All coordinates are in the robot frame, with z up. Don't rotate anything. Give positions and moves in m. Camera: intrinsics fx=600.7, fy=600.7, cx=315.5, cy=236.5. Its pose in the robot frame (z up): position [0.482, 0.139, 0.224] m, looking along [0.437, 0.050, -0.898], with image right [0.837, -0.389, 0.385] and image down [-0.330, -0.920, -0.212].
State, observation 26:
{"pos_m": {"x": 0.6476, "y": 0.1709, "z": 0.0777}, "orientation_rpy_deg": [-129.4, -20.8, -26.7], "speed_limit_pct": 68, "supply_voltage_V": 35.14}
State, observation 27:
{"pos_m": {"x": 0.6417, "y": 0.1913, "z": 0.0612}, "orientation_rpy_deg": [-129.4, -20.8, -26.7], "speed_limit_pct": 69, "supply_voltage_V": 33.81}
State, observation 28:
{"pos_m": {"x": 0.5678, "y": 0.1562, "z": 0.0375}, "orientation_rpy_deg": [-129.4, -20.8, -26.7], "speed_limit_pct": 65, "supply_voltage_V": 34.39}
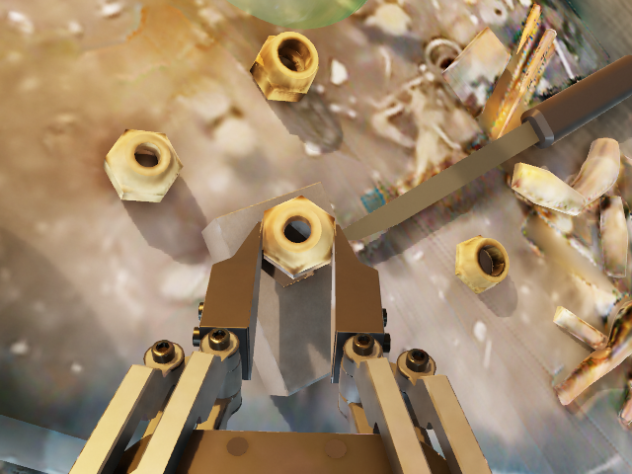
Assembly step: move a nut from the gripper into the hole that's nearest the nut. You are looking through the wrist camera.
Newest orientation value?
[-129.4, -20.8, -26.7]
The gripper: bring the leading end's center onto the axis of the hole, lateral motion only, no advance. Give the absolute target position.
{"x": 0.5679, "y": 0.1557, "z": 0.0375}
